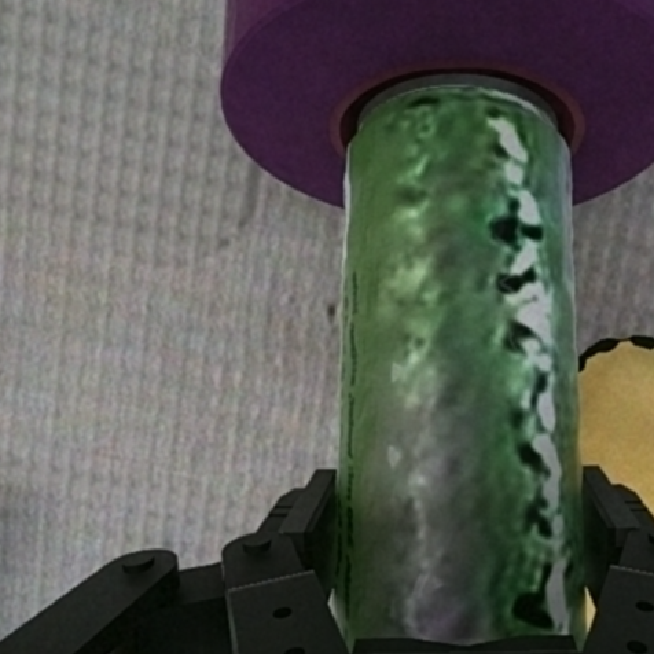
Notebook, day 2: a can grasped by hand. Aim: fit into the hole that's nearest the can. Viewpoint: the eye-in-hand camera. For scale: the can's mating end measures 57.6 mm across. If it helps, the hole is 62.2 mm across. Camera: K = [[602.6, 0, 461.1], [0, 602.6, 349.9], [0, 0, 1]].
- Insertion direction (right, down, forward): [-0.01, -0.98, 0.18]
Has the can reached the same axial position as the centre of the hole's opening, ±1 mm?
Yes
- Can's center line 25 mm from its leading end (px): (458,225)
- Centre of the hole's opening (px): (457,141)
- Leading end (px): (457,134)
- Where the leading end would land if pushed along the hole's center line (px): (457,132)
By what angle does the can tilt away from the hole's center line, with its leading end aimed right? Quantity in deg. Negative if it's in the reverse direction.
0
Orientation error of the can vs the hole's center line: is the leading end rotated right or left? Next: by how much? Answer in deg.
0°
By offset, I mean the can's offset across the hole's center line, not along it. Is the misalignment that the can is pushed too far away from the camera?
No
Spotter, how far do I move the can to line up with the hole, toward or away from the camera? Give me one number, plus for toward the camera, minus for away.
-4.4 mm
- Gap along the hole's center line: 0.6 mm
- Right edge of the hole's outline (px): (573,140)
